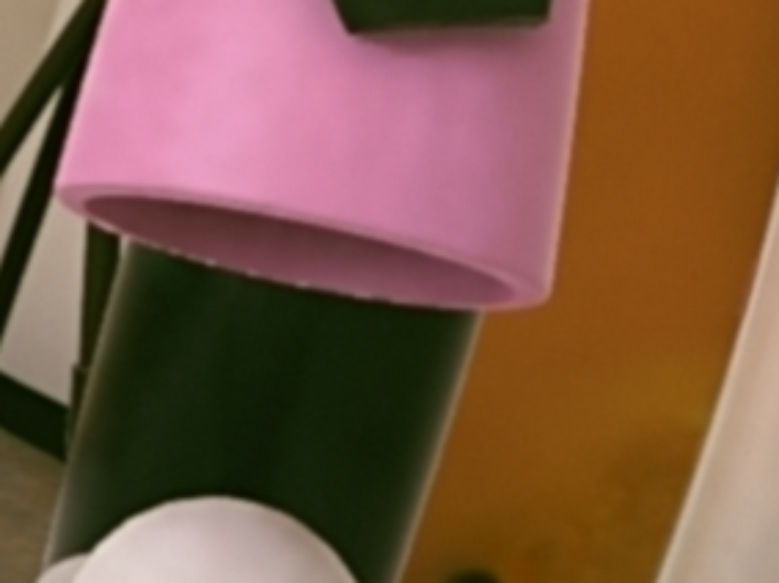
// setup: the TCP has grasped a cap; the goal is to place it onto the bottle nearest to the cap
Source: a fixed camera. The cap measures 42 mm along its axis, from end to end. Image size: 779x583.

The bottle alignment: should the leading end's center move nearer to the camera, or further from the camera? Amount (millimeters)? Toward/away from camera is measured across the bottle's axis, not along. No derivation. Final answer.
1 mm further

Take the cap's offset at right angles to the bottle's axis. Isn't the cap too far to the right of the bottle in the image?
No

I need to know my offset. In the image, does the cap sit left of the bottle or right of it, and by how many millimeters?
Left of it, 2 mm

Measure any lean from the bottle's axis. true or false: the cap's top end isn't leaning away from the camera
false

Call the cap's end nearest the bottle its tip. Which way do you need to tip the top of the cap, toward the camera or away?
toward

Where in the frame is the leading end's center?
[298, 258]

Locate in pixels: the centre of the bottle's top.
[254, 514]

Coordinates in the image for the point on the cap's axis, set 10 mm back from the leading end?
[325, 129]

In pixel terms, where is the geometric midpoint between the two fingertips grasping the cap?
[345, 51]

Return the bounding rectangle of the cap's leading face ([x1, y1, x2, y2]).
[52, 184, 548, 310]

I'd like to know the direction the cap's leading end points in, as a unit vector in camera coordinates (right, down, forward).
[-0.19, 0.94, -0.29]

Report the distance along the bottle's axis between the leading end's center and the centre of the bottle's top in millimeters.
20 mm

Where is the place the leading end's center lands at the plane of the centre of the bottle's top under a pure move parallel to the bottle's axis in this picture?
[224, 512]
